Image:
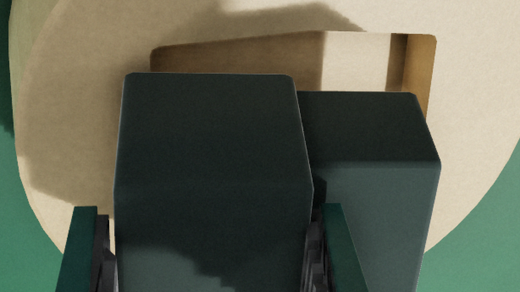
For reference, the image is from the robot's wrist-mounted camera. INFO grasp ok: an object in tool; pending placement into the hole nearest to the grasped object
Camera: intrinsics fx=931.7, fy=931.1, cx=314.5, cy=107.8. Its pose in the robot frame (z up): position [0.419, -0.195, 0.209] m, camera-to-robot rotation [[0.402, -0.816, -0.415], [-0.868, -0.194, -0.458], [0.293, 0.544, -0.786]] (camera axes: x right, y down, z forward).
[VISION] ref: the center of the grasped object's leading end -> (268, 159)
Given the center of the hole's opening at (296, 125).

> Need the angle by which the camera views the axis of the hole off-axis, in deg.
38.6 deg

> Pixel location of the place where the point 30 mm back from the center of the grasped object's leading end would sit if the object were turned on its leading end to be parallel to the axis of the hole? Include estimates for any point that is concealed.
(307, 249)

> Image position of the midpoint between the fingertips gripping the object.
(209, 255)

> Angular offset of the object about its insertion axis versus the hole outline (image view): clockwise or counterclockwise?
clockwise

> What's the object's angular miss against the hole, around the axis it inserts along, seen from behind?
2.3 degrees clockwise

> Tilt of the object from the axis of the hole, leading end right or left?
Right

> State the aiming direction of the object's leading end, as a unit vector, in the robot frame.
[0.07, -0.16, -0.98]

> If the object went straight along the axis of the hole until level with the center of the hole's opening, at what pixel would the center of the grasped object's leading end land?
(258, 135)

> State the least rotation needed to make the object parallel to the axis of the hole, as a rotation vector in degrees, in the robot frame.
[10, 4, 0]

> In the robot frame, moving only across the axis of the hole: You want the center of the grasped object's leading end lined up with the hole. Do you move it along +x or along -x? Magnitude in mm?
+x, 5 mm

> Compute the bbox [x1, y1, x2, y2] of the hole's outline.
[150, 31, 436, 227]

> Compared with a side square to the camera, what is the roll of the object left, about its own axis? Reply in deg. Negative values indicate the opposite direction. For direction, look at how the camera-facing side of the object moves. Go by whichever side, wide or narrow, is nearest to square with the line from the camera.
-9.3

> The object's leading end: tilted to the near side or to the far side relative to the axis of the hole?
Far side

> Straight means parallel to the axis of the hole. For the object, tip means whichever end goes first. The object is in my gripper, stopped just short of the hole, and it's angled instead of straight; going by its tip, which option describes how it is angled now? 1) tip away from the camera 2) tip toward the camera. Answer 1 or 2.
1

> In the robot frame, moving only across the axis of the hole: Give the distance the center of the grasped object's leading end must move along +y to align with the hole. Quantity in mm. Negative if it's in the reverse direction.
-8
